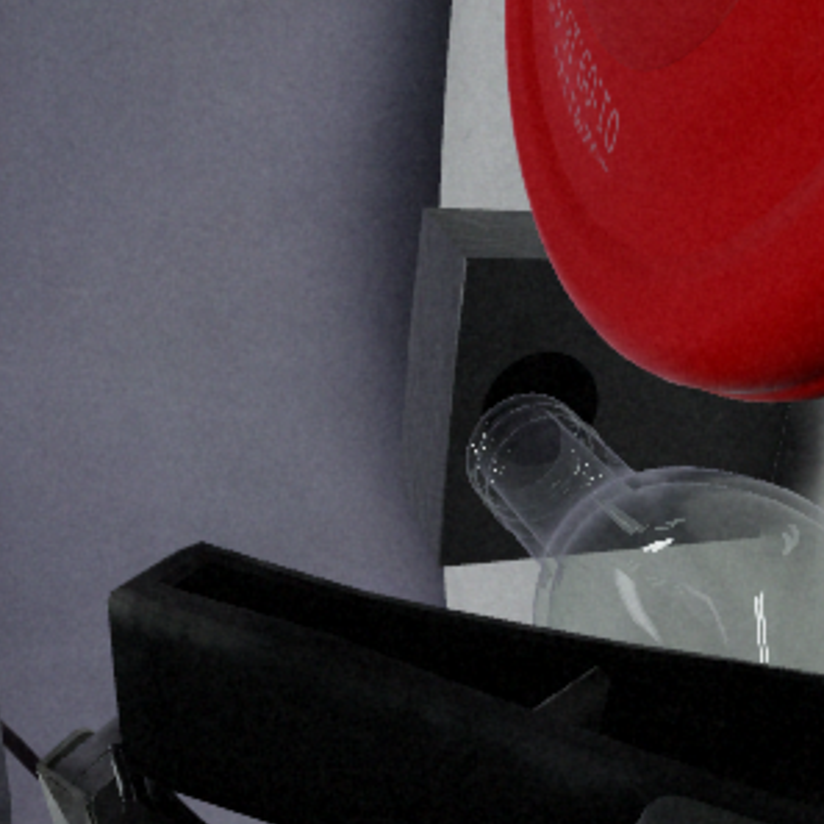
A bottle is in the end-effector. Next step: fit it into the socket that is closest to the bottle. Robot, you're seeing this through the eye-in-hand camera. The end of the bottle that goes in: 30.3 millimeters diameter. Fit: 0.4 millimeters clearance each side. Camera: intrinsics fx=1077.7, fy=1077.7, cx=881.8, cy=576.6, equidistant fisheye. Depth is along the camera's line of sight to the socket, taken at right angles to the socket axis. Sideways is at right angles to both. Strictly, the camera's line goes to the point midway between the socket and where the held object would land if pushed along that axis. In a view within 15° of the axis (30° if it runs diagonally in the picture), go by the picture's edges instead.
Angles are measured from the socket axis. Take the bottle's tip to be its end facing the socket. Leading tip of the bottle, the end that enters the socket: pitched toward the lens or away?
Toward the lens

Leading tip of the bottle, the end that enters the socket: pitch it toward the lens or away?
Away

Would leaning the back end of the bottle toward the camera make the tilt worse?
No

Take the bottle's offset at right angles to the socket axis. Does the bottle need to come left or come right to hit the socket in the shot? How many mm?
Right, 9.6 mm

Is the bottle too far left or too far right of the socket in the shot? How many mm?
Left, 9.6 mm

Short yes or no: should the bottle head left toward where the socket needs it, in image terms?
No

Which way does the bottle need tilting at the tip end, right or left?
Right
